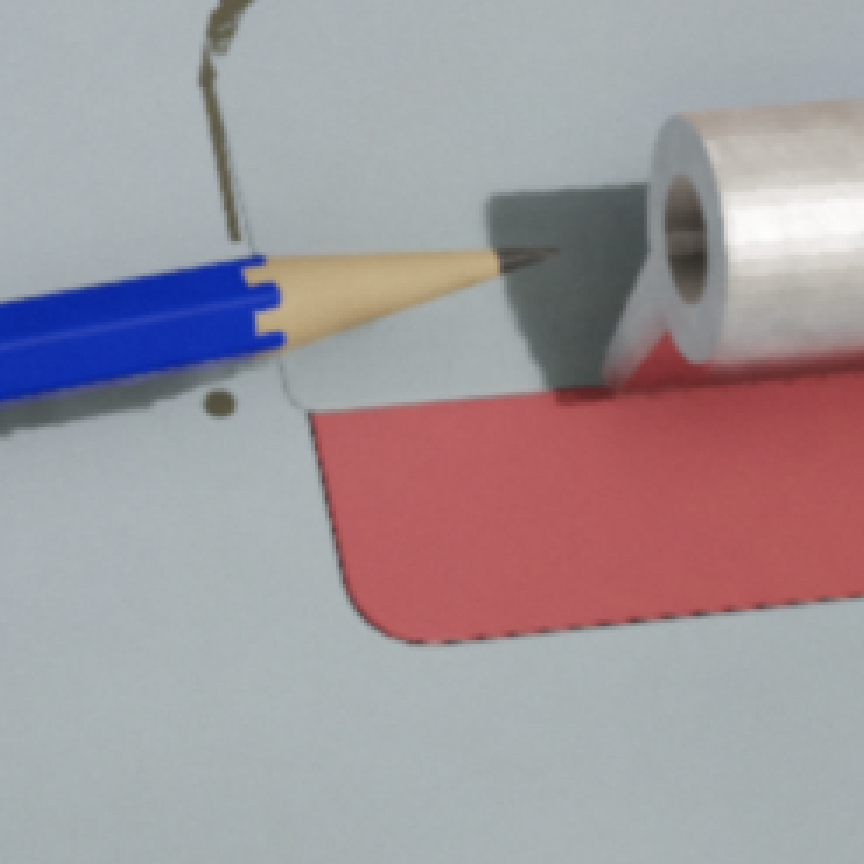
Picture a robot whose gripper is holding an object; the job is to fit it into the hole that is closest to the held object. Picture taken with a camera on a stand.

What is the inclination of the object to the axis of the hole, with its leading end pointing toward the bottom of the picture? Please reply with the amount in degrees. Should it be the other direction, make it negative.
-5
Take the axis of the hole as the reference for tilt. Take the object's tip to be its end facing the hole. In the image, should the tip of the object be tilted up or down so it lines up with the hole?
down
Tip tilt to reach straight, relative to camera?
4° toward the camera.
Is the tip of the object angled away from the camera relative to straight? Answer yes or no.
yes
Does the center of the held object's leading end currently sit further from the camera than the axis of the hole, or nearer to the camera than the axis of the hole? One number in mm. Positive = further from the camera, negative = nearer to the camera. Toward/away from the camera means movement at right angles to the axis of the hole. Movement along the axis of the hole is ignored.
-4.5
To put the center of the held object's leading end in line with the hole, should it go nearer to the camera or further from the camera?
Further
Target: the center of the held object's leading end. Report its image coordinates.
[559, 250]
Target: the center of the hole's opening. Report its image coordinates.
[685, 239]
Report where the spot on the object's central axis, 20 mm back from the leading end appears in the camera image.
[265, 306]
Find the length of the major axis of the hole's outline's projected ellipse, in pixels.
132
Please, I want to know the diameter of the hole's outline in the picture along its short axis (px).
41
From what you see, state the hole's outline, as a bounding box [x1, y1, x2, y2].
[664, 173, 707, 305]
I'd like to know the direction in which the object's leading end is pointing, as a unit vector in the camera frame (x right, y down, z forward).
[0.94, -0.17, 0.30]
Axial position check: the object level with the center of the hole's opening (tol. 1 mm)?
No
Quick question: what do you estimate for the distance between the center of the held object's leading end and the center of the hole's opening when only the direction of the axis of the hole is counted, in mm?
10.1
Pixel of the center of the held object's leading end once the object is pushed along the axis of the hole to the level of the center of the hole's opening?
[706, 237]
